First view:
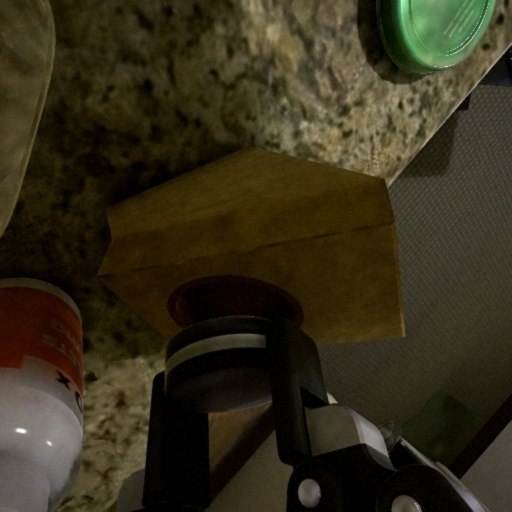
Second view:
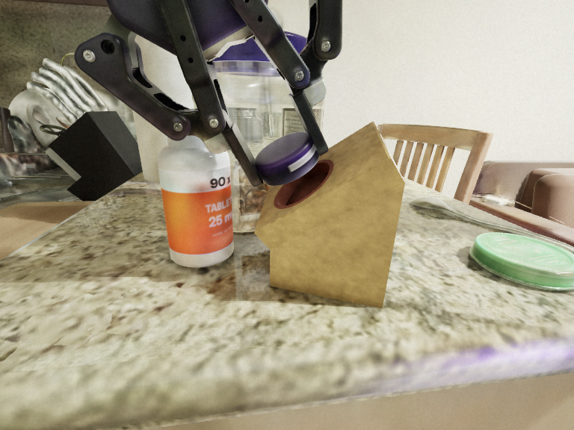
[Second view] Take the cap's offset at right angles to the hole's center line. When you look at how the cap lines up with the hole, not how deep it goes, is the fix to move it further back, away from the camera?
No
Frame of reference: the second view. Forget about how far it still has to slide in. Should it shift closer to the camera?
Yes
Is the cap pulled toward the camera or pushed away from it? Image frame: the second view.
pushed
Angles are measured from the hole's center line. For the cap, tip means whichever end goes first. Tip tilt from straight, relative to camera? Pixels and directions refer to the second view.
7° away from the camera.
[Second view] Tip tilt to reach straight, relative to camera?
7° toward the camera.
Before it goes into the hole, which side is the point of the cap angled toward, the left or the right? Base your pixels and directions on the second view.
It's angled toward the left.
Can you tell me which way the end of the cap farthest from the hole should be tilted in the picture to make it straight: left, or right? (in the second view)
Left
